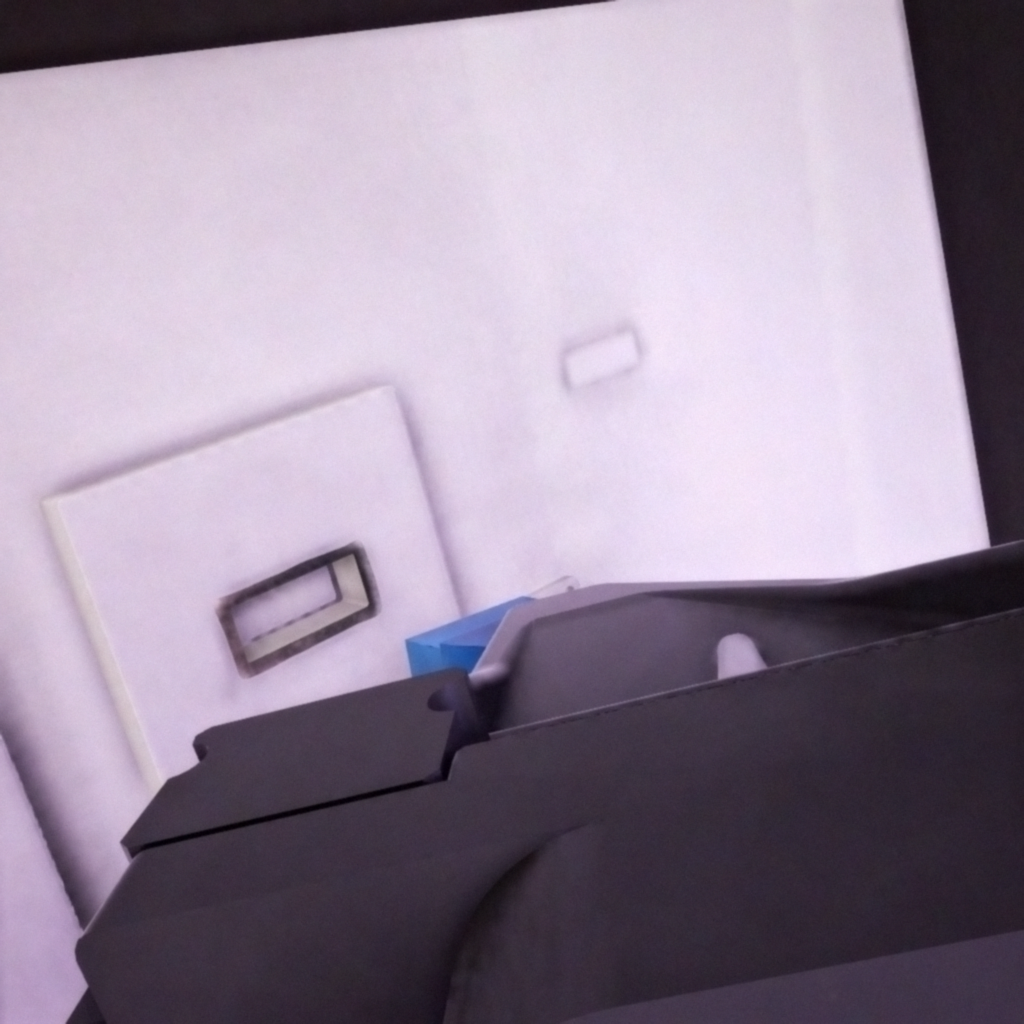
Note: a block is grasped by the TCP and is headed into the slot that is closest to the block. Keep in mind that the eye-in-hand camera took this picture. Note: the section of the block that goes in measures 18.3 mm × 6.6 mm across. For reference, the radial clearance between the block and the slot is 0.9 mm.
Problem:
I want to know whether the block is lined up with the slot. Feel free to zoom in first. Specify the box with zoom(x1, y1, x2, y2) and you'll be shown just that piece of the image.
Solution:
zoom(160, 370, 690, 900)
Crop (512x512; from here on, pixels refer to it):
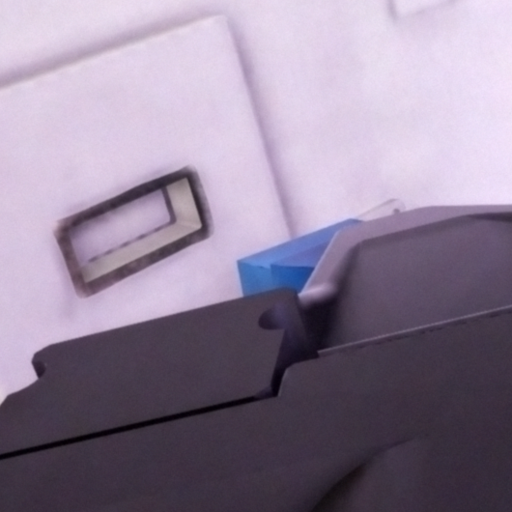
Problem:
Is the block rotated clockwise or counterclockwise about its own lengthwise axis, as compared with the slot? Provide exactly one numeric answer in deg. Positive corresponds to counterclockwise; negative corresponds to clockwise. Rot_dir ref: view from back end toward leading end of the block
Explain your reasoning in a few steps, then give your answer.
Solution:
Across its leading end, its midline runs from [295, 238] to [304, 287]
Matched to the slot, that would run from [293, 239] to [306, 285]
So it's rolled about 7° clockwise
So: -7
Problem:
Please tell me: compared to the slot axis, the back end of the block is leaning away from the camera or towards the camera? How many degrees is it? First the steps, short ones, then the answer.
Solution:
If it were straight, the block would be seen about 36° from end-on
It's seen about 37° from end-on
Its back end leans 37 - 36 = 1° away from the camera, so its leading end points towards the camera
So: Away, 1 deg
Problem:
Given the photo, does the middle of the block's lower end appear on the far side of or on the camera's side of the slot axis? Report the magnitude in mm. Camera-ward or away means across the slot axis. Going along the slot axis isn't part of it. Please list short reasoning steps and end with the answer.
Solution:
Leading end at [299, 262], slot at [138, 228]
Gap along the axis ≈ 26.9 mm
Pushed straight in, it lands at [195, 239]
Its miss has a component of 57.2 px away from the camera
Scale that way ≈ 6.04 px/mm
Offset = 57.2 / 6.04 = 9.5 mm
So: Far side, 9.5 mm
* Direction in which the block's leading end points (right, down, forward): [-0.61, -0.05, 0.79]
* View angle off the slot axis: 28 deg
